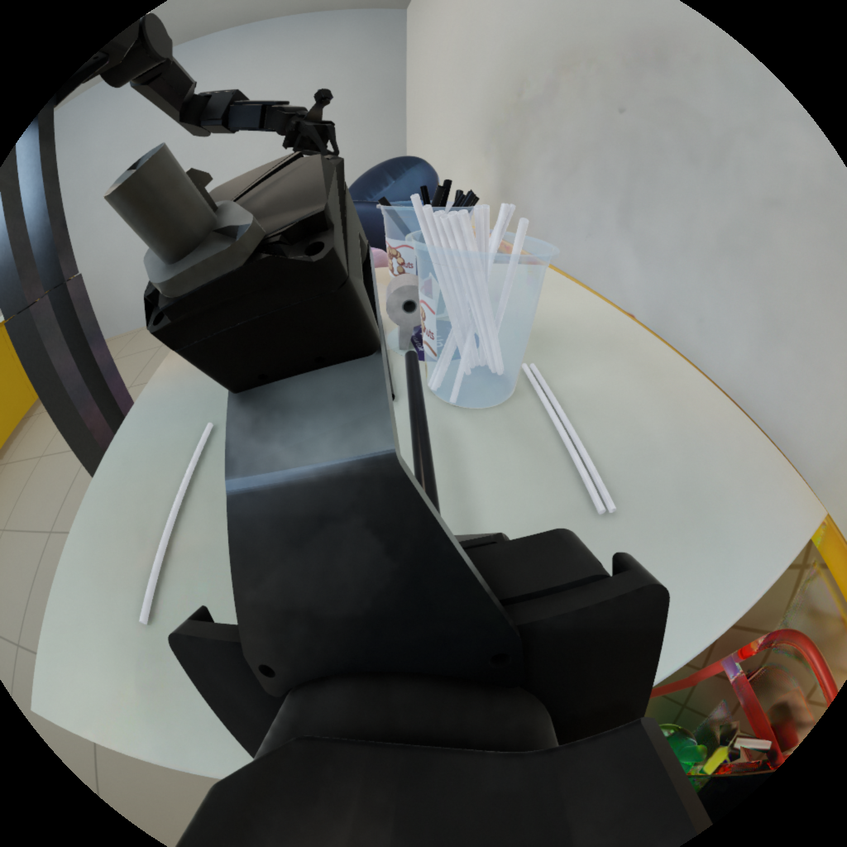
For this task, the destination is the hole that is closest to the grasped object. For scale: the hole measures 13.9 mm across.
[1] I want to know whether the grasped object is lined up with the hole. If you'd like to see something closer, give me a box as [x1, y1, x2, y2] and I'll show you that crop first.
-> [350, 280, 470, 400]
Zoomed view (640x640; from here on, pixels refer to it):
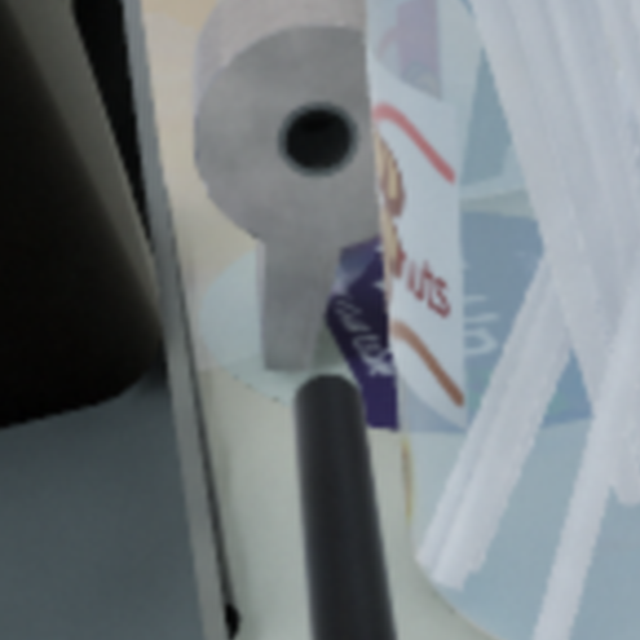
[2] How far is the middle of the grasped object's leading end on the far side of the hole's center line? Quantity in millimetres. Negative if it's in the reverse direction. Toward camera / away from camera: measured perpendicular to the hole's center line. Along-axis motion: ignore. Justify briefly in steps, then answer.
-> Leading end at (327, 405), hole at (318, 140)
Gap along the axis ≈ 112.8 mm
Pushed straight in, it lands at (290, 144)
Its miss has a component of 0.2 px further from the camera
Scale that way ≈ 4.34 px/mm
Offset = 0.2 / 4.34 = 0.0 mm
Answer: 0.0
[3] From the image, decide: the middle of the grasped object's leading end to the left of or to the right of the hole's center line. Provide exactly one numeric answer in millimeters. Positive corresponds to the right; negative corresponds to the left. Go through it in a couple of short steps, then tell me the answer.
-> Leading end at (327, 405), hole at (318, 140)
Gap along the axis ≈ 112.8 mm
Pushed straight in, it lands at (290, 144)
Its miss has a component of 28.0 px to the left
Scale that way ≈ 4.76 px/mm
Offset = 28.0 / 4.76 = 5.9 mm
Answer: -5.9
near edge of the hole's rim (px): (313, 109)
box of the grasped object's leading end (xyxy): [291, 374, 363, 436]
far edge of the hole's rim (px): (323, 170)
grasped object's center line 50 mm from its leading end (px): (348, 588)
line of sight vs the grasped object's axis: 30°
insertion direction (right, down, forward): [-0.10, -0.65, 0.75]
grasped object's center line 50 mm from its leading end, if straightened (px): (353, 588)
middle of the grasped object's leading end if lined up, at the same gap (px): (364, 399)
